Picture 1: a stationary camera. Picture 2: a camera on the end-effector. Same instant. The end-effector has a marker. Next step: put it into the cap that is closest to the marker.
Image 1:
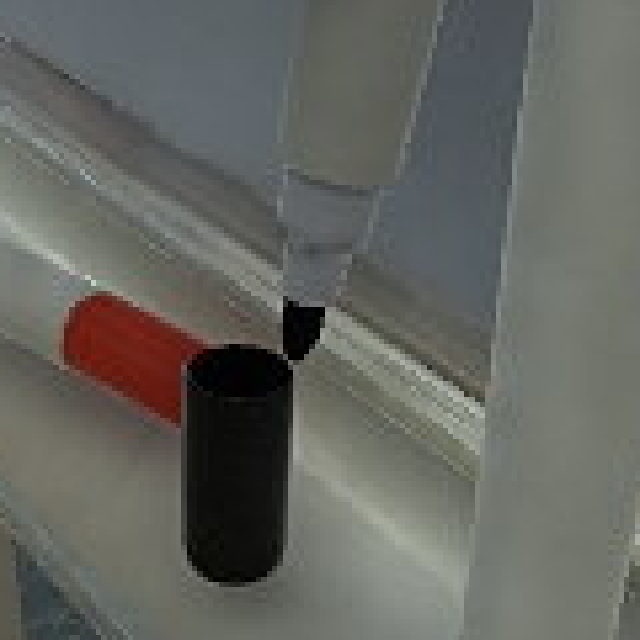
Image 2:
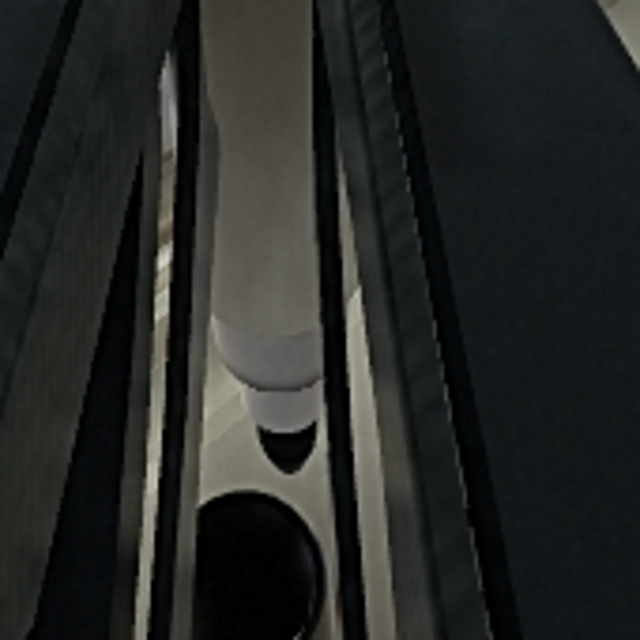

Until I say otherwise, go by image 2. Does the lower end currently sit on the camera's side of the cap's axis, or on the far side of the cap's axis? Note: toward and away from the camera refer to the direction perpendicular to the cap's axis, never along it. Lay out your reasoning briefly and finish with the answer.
Image 2: lower end at (289, 463), cap at (241, 580)
Image 1: lower end at (293, 360), cap at (238, 371)
Let g be the gap along the axis, d the offset away from image 2's camera, and s the offset to the right in image 2
s ≈ 3.8 mm
In image 2 it looks 5.5 mm out along the axis: 0.33 g + 0.94 d - 0.04 s = 5.5
In image 1 it looks 1.0 mm out along the axis: 0.85 g + 0.03 d - 0.52 s = 1.0
Solving: g = 3.3 mm, d = 4.8 mm
Answer: Far side

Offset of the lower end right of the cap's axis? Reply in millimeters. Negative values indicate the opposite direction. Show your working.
Lower end at (289, 463), cap at (241, 580)
Gap along the axis ≈ 3.3 mm
Pushed straight in, it lands at (291, 485)
Its miss has a component of 59.5 px right
Scale that way ≈ 15.86 px/mm
Offset = 59.5 / 15.86 = 3.8 mm
Answer: 3.8

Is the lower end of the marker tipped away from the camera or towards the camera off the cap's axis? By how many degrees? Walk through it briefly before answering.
Lower end at (289, 463)
30 mm back along its center line: (270, 139)
If it were straight, that would be at (270, 224)
The difference has a component of 88.8 px away from the camera
At about 17.74 px/mm, that's 88.8 / 17.74 = 5.0 mm
Its upper end leans asin(5.0 / 30) = 10° that way, so its lower end points towards the camera
Answer: 10° towards
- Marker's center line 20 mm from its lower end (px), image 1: (337, 161)
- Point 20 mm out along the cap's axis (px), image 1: (237, 176)
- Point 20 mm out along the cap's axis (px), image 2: (223, 438)
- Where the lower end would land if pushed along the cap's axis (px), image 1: (292, 390)

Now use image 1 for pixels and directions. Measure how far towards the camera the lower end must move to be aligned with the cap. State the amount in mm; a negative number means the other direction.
-3.3
